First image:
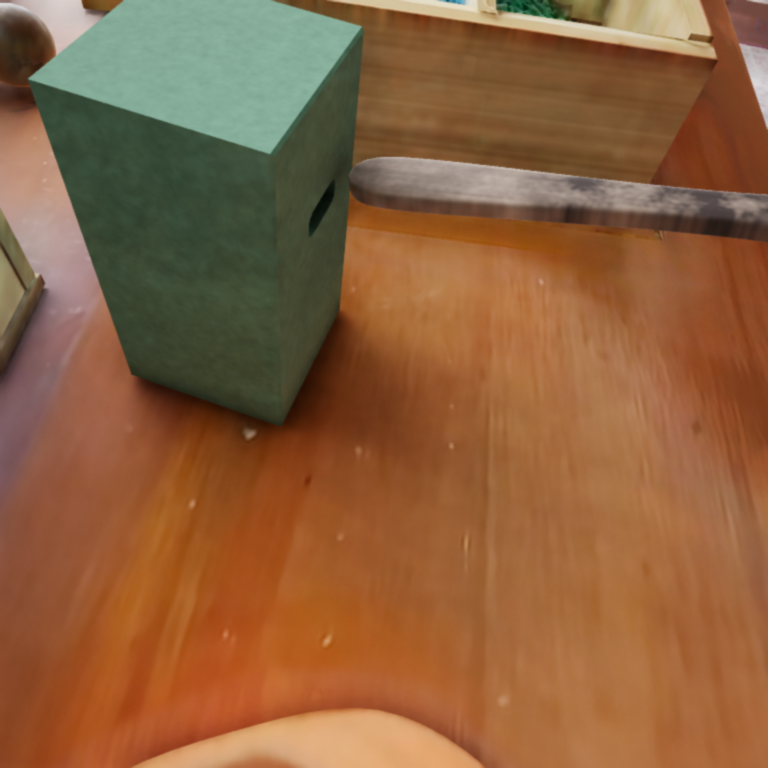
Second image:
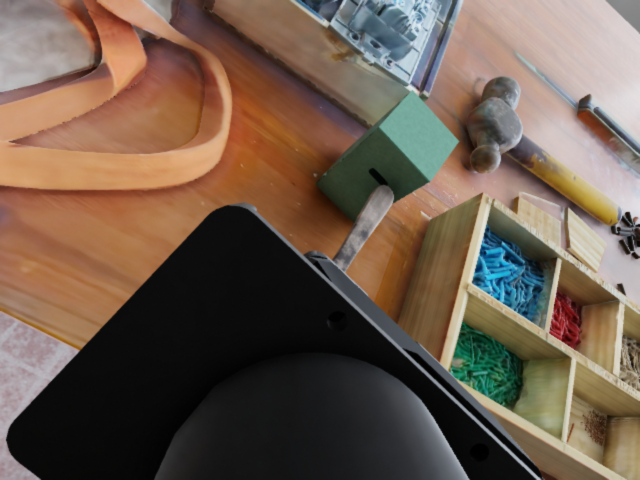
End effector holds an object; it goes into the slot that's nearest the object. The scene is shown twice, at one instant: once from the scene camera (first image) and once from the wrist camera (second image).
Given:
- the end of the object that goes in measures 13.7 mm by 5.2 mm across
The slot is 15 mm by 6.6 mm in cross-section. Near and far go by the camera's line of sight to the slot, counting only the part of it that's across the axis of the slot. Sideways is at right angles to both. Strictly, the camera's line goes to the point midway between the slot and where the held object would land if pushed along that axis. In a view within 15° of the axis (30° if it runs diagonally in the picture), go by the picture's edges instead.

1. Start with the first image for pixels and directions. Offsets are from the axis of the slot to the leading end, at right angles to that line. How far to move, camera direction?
5.2 mm toward the camera.

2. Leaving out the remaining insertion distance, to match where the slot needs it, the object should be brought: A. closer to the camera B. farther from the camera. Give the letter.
A

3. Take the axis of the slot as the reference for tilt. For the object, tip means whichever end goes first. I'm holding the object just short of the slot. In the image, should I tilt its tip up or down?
Up

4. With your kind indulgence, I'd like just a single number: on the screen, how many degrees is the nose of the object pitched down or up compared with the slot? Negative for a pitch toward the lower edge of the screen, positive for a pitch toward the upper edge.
-10°

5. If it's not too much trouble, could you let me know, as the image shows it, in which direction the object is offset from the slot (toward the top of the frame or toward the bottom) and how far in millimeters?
Toward the top of the frame, 7.6 mm

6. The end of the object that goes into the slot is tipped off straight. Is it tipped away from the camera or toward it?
away

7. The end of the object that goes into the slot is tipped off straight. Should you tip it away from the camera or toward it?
toward

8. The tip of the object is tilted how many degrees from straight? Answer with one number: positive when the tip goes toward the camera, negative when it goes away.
-9°
